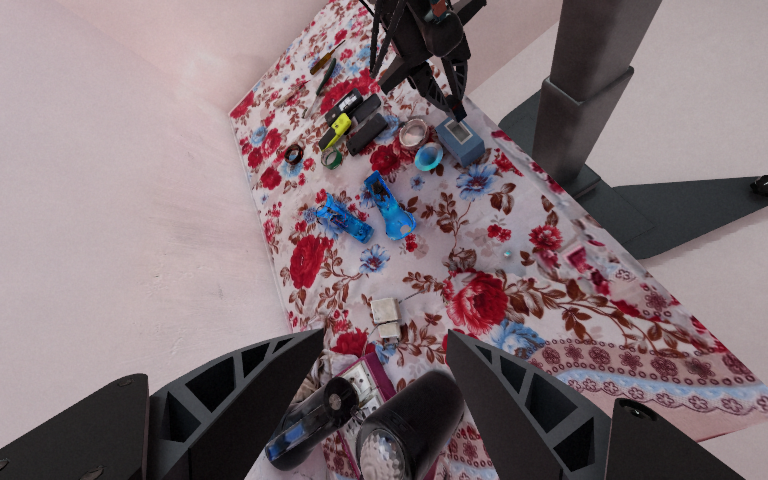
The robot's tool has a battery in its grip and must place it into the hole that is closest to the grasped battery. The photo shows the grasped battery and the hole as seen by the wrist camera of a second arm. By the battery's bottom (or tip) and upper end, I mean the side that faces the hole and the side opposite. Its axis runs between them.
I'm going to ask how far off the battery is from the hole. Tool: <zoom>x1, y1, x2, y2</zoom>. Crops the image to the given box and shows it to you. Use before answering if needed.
<zoom>420, 70, 520, 170</zoom>
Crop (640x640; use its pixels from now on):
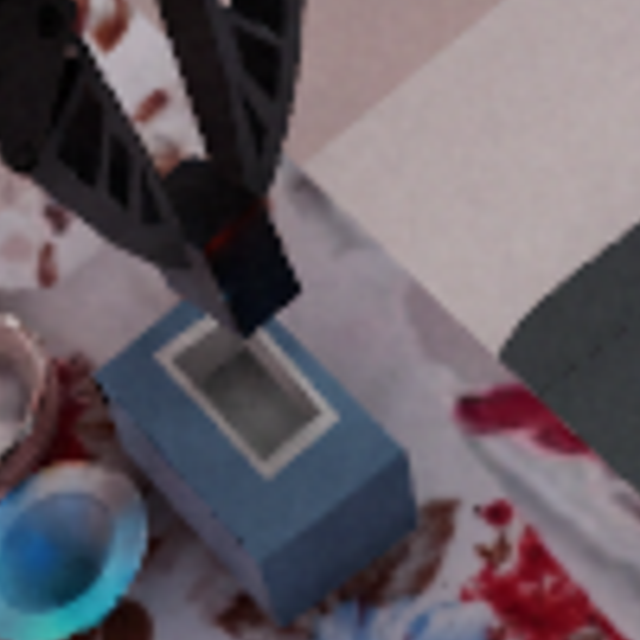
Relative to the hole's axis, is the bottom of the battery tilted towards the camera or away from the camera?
towards
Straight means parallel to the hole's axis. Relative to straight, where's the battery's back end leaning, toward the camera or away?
It's leaning away from the camera.
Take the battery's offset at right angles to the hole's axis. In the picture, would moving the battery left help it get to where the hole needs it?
Yes
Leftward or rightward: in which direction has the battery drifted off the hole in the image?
Rightward
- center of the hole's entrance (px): [248, 383]
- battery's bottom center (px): [236, 289]
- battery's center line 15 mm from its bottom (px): [213, 237]
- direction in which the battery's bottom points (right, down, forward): [0.57, 0.49, 0.66]
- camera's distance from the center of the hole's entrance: 48.2 cm
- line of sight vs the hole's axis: 37 degrees
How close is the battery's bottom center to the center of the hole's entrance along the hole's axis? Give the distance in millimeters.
Unclear from this far: roughly 9 to 58 mm. A closer look would settle it.
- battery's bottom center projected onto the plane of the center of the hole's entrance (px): [264, 386]
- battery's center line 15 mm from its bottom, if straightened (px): [225, 248]
